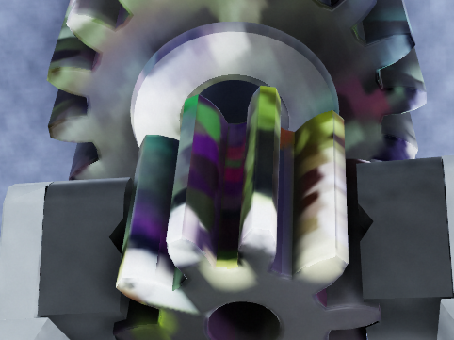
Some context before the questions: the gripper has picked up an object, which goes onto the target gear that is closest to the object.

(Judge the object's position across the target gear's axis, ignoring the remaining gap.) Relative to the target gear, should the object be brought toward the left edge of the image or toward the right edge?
It should be brought toward the left edge.

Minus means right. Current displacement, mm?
-2 mm

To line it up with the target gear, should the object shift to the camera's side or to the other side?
the camera's side

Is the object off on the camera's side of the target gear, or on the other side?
the other side

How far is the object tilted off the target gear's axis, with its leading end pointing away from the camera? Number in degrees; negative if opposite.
-8

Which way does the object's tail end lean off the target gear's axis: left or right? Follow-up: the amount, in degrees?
2° left

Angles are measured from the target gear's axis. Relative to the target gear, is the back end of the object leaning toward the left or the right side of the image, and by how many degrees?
Toward the left side, 2 degrees

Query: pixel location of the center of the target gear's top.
(234, 123)

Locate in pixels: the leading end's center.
(252, 180)

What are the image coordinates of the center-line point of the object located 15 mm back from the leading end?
(247, 264)

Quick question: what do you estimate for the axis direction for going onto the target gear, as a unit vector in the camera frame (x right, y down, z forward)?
[0.04, -0.55, 0.83]

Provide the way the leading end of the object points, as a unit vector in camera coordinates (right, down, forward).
[0.08, -0.66, 0.75]

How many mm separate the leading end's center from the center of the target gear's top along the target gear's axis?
9 mm

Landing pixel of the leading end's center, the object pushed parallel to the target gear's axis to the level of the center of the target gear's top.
(252, 144)

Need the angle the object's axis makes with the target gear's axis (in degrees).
8
